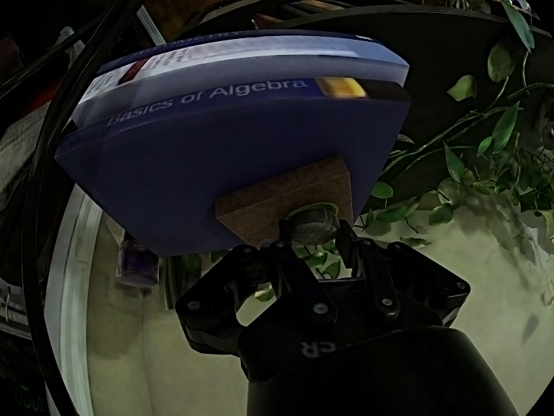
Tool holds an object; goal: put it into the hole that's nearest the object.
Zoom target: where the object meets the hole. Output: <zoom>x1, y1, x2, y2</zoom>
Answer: <zoom>260, 180, 360, 280</zoom>
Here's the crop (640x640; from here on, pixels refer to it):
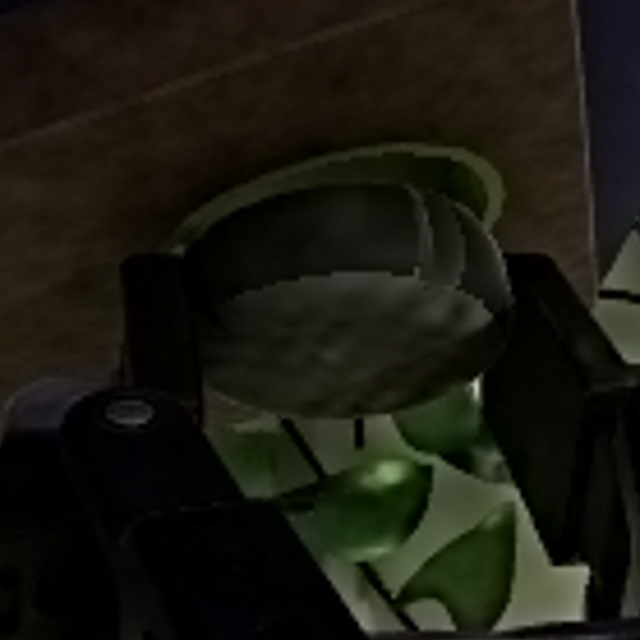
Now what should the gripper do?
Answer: Swing the object's tail end 8° right and 7° to the far side, pivoting on its leading end. Shift the object 4.4 mm to the far side. Then guide it straight in.
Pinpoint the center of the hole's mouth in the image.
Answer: (330, 242)
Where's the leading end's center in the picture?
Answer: (332, 254)
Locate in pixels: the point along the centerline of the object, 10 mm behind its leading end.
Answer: (340, 323)
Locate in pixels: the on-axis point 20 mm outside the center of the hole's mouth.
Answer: (370, 383)
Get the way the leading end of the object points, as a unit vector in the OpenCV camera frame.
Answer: [0.00, -0.79, 0.62]
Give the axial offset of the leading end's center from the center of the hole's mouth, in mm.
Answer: 4.0
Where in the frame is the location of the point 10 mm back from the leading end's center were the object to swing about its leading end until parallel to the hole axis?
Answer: (353, 325)
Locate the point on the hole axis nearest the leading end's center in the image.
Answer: (337, 269)
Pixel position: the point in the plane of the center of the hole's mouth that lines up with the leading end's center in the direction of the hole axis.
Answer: (324, 226)
